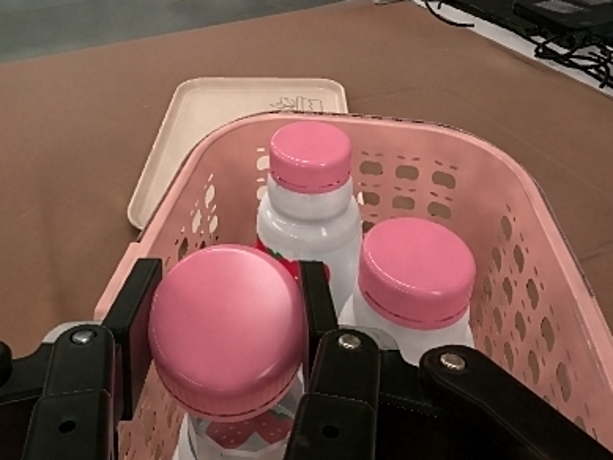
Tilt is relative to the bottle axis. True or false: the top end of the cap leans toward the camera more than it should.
True

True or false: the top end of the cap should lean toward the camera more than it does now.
False

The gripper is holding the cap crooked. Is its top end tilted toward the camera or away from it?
toward

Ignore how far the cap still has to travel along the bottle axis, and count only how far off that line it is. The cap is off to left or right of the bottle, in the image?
Left

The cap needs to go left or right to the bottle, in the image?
Right

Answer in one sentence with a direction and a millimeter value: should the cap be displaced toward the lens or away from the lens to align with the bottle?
It should be displaced 2 mm toward the lens.
